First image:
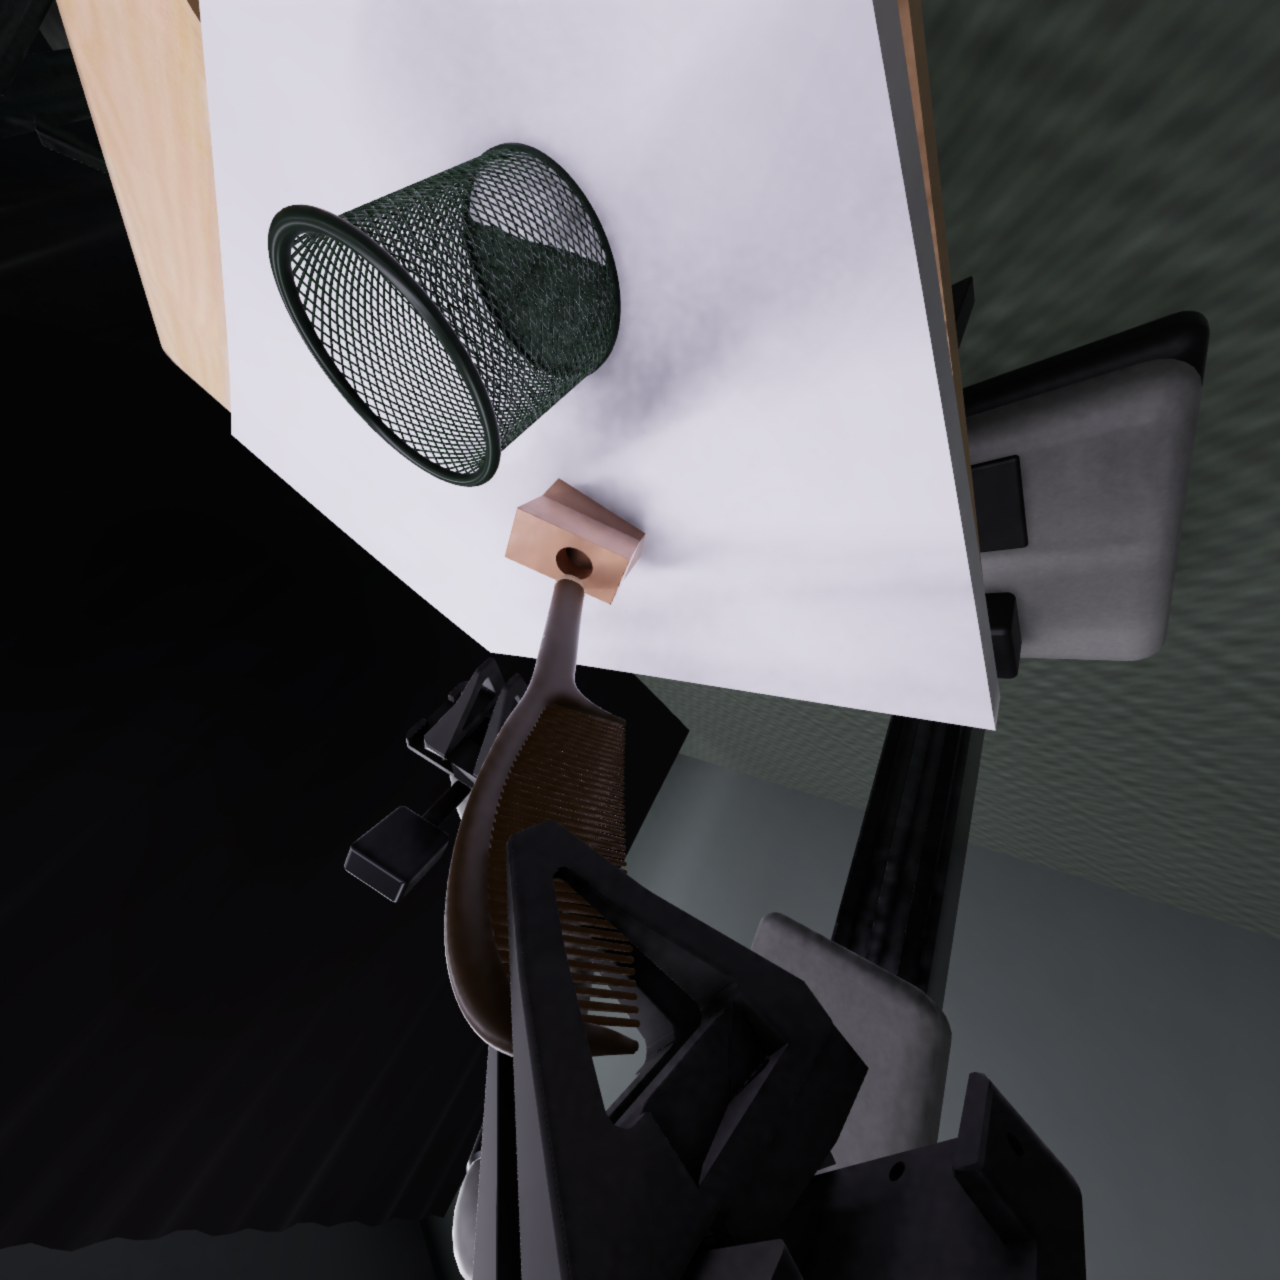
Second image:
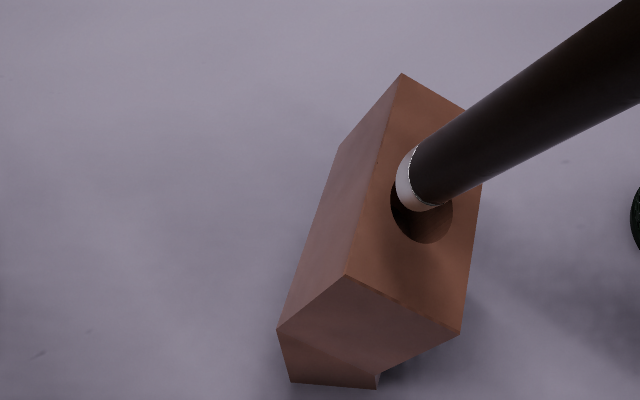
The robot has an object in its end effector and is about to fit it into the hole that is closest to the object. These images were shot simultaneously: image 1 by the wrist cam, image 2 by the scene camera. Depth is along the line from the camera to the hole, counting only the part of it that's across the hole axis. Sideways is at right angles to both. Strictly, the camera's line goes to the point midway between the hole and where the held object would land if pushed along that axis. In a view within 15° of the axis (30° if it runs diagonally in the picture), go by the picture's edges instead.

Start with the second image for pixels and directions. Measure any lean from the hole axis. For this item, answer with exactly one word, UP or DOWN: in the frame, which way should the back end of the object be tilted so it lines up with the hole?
UP
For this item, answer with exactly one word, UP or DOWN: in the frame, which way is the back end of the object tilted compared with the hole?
DOWN
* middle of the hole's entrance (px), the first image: (574, 563)
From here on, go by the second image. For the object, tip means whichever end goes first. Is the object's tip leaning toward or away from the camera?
It's leaning away from the camera.
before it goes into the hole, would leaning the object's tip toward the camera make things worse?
no
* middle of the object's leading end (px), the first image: (570, 583)
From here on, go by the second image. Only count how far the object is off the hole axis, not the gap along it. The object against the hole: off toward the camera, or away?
toward the camera
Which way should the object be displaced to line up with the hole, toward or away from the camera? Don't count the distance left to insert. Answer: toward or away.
away
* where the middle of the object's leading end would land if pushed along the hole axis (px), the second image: (393, 202)
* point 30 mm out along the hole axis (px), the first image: (559, 579)
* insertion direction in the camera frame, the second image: [-0.42, 0.45, 0.79]
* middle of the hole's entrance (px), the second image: (422, 204)
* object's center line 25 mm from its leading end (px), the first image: (567, 602)
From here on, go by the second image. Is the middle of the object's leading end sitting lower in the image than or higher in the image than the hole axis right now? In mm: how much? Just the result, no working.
6 mm higher
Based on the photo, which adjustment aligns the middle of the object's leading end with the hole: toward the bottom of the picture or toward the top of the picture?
down
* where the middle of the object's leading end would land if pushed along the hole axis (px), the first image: (576, 577)
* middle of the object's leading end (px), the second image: (417, 181)
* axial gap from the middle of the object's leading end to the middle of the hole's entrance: 12 mm
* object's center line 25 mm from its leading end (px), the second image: (472, 147)
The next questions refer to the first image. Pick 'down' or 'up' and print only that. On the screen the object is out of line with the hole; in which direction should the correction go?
up
